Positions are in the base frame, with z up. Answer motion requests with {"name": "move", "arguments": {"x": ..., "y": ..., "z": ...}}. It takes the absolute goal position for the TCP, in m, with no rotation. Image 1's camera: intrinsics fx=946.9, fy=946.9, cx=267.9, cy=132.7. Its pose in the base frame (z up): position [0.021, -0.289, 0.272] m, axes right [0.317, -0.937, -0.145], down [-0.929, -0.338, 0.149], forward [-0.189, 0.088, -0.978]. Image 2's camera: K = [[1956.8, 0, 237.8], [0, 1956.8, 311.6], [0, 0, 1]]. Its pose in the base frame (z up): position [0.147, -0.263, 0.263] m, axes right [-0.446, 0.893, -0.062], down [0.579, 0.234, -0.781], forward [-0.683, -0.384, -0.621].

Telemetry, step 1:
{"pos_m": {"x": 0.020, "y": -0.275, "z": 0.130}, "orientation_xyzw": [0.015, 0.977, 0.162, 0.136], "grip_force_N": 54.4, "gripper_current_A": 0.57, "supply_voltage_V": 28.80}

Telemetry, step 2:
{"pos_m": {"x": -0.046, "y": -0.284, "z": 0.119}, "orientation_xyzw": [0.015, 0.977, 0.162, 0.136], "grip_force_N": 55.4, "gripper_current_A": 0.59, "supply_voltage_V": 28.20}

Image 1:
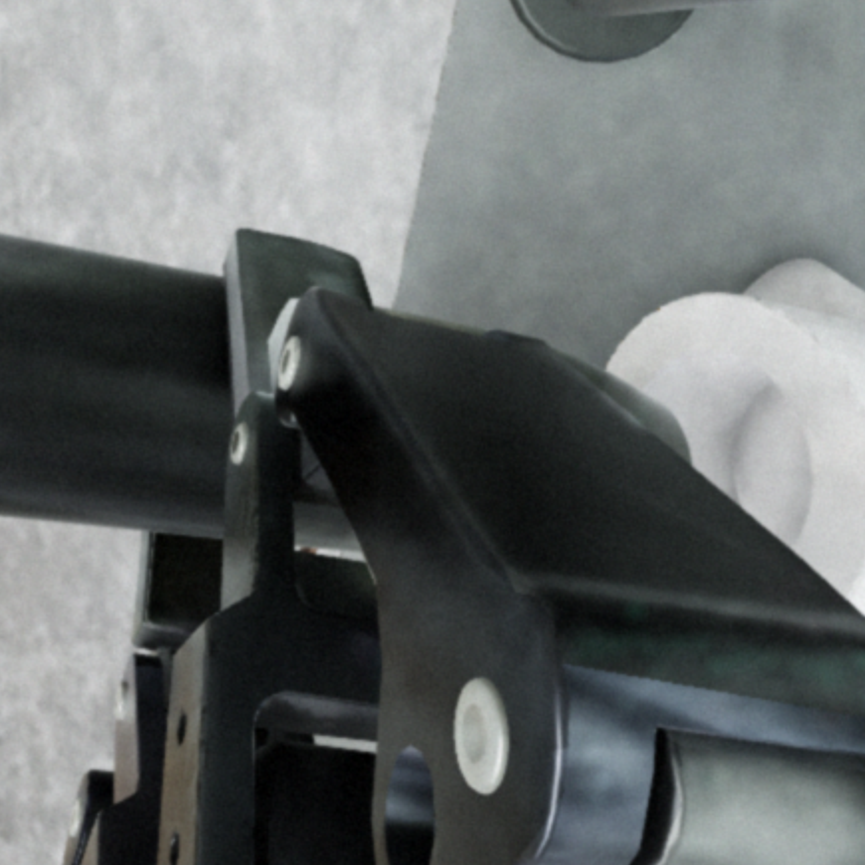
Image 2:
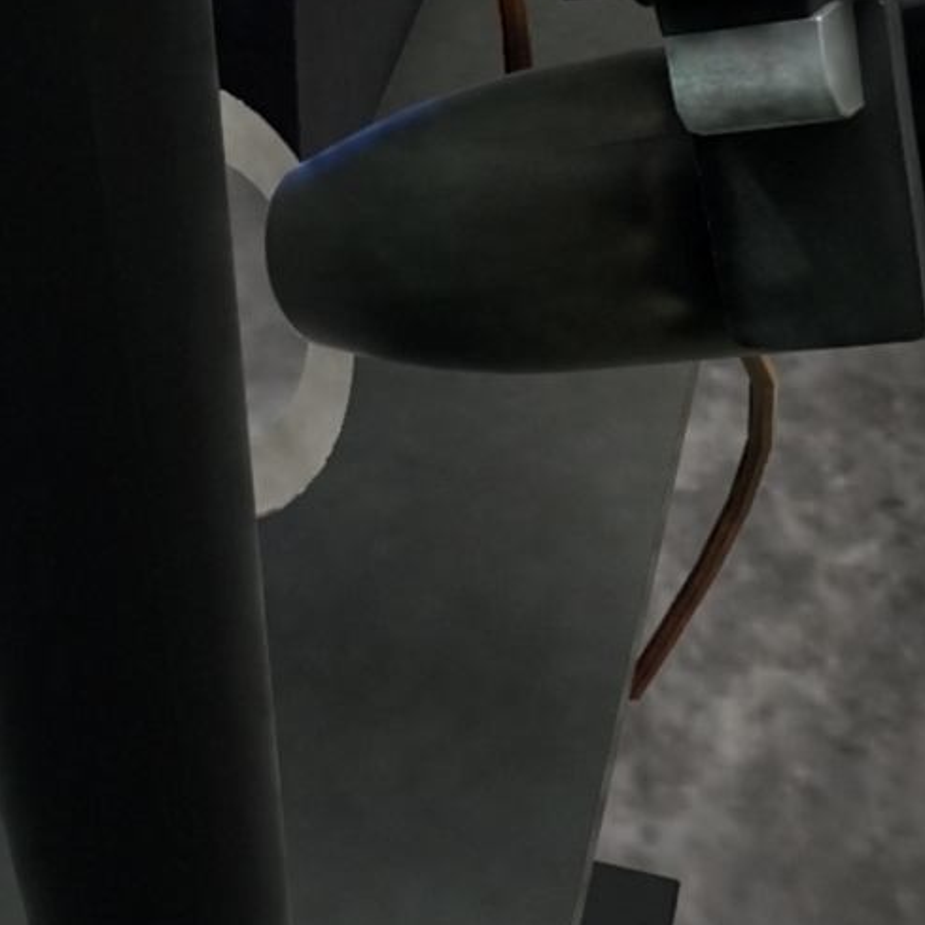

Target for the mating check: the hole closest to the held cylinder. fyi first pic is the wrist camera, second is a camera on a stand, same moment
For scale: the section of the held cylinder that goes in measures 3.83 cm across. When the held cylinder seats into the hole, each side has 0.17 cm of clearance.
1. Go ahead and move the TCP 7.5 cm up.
{"name": "move", "arguments": {"x": -0.046, "y": -0.284, "z": 0.194}}
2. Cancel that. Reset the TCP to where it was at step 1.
{"name": "move", "arguments": {"x": 0.020, "y": -0.275, "z": 0.130}}
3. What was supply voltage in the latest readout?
28.20 V
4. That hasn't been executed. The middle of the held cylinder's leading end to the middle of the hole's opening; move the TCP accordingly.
{"name": "move", "arguments": {"x": -0.044, "y": -0.298, "z": 0.109}}
